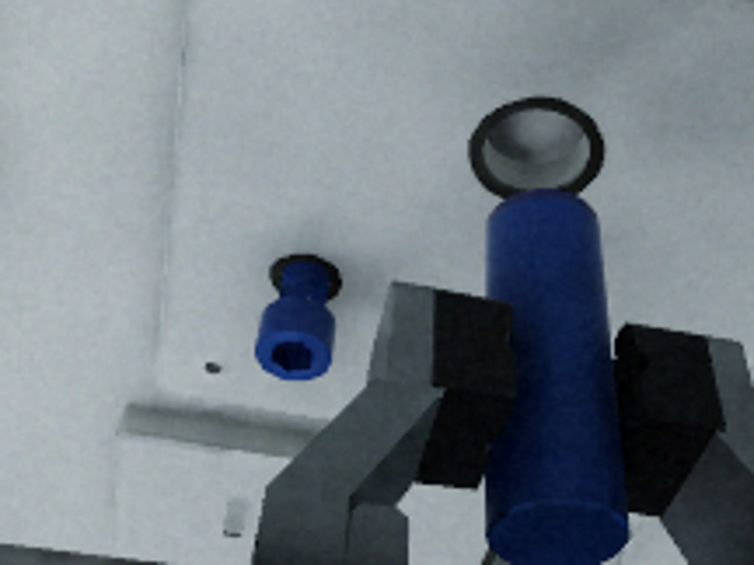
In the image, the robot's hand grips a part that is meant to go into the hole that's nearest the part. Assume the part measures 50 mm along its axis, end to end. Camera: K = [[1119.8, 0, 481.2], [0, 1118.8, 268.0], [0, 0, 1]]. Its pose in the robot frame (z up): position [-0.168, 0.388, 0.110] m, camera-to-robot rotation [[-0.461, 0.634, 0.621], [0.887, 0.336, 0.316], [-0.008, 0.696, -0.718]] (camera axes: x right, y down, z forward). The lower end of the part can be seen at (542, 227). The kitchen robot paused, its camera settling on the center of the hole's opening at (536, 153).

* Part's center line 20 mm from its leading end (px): (547, 336)
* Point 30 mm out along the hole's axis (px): (542, 285)
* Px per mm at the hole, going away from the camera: 4.9
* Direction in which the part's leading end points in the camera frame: [0.00, -0.73, 0.68]
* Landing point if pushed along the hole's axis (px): (537, 128)
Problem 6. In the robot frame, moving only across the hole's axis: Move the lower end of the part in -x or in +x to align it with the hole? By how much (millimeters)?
+x, 4.4 mm
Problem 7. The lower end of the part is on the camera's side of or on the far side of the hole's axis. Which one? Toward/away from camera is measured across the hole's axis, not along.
Camera's side
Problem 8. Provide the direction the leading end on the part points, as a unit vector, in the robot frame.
[-0.04, -0.03, -1.00]
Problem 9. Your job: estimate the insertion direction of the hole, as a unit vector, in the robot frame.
[0.00, 0.00, -1.00]
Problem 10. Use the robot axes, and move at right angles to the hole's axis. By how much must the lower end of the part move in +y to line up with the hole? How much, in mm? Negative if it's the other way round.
2.2
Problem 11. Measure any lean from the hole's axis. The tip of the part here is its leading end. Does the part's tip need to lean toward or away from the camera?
It needs to lean away from the camera.
